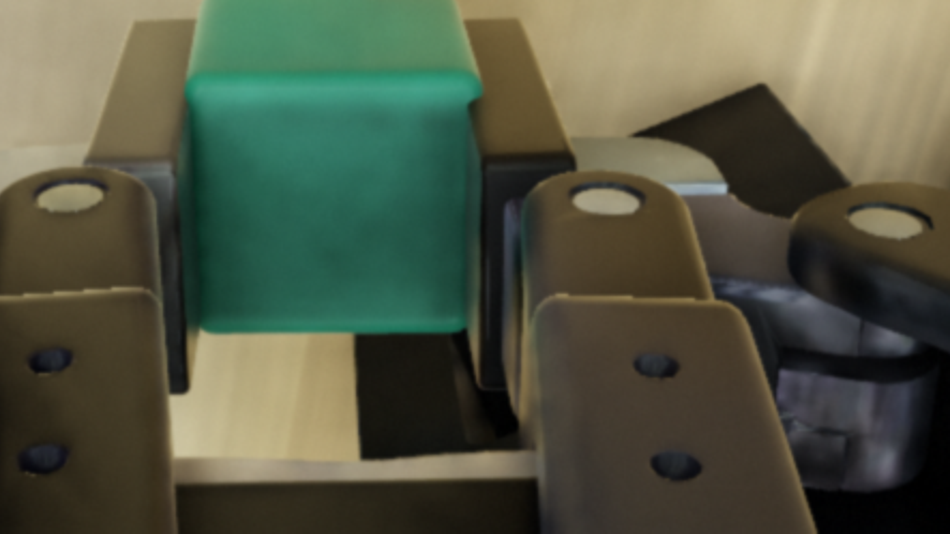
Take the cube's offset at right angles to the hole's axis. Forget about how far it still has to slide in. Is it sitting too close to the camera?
Yes
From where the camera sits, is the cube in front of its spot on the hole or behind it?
in front
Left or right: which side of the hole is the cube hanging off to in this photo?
left
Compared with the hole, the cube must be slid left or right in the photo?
Right
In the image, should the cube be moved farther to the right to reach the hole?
Yes
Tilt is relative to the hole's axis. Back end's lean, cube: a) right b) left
a
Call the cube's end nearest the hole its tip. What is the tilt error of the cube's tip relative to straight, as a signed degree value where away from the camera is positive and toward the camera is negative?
+5°
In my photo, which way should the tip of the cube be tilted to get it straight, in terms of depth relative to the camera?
Toward the camera
